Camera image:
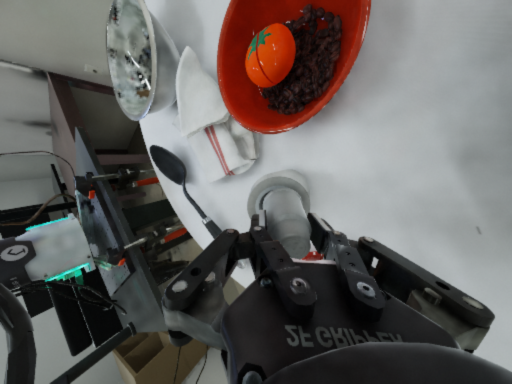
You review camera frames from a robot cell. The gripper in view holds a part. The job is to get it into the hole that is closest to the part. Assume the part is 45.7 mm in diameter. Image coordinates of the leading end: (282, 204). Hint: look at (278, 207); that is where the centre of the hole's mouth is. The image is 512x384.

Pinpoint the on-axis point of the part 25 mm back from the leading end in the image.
(285, 216)
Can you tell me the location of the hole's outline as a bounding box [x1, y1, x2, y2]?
[258, 189, 297, 224]
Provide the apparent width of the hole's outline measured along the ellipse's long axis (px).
39 px
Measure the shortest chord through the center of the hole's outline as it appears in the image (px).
35 px
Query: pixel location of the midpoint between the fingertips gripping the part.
(285, 219)
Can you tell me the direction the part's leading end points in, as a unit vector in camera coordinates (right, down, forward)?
[0.03, -0.41, 0.91]
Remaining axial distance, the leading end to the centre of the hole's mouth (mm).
Hard to tell from this far: roughly 0 to 11 mm. A closer look would help.
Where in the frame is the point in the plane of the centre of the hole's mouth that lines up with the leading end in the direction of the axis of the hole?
(282, 204)
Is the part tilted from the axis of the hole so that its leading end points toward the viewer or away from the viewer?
toward
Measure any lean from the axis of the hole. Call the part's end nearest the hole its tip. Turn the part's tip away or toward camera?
away
